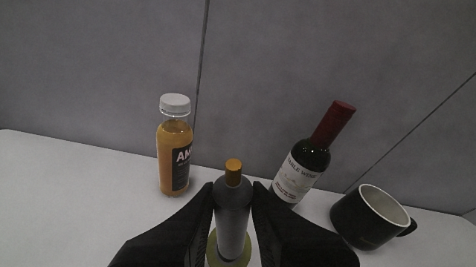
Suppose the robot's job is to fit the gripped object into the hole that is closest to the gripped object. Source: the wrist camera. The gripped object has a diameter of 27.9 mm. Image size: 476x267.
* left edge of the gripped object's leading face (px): x=217, y=243
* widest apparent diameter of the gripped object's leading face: 31 px
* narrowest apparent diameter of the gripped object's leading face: 26 px
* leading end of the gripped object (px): x=230, y=243
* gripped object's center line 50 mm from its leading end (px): x=231, y=222
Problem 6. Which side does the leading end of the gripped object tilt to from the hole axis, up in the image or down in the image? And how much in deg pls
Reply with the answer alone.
down, 11°
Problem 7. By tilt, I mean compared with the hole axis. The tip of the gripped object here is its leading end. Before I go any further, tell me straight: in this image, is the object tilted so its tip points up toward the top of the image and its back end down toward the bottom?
No
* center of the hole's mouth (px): x=228, y=246
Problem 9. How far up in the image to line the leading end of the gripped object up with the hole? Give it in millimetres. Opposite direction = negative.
-0.3
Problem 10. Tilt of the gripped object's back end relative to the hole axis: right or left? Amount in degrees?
left, 1°
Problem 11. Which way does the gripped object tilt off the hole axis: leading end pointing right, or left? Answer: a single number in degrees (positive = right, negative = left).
1
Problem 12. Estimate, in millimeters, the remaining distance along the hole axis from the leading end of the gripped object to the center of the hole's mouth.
Hard to tell when looking along the axis: probably 14 to 37 mm. A look from the side would settle it.
